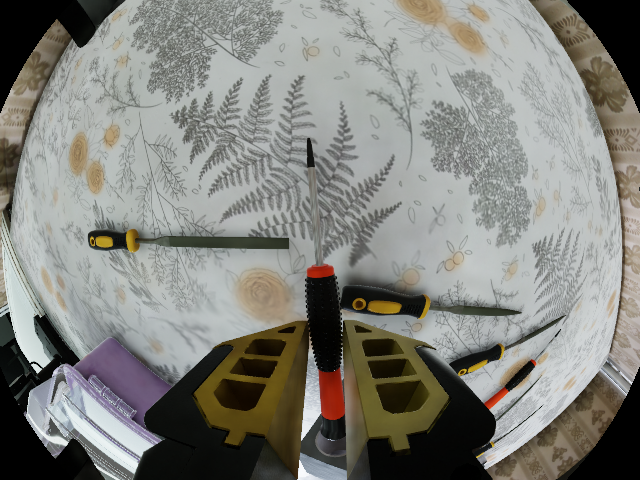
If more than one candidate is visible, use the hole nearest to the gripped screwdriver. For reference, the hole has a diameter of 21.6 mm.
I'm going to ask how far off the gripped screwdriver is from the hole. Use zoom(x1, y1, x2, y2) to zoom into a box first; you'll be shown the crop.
zoom(250, 340, 390, 480)
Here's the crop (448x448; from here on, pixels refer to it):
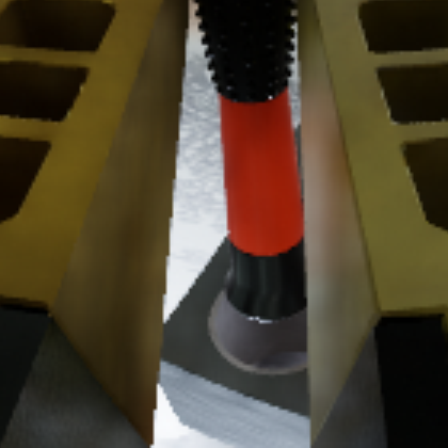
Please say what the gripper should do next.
Tilt the gripped screwdriver's back end 2 degrees to the left and 9 degrees nearer to the camera, pivoting on its leading end. Then slide it straight in.
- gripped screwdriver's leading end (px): (272, 291)
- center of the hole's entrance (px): (276, 318)
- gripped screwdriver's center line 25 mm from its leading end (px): (263, 196)
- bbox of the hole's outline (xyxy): [215, 271, 338, 369]
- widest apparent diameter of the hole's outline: 123 px
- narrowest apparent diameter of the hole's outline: 97 px
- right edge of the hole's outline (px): (337, 308)
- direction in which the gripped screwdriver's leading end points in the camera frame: [0.09, 0.99, 0.09]
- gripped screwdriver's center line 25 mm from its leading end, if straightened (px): (259, 216)
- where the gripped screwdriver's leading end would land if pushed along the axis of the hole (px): (275, 310)
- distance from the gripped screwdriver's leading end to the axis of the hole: 2 mm
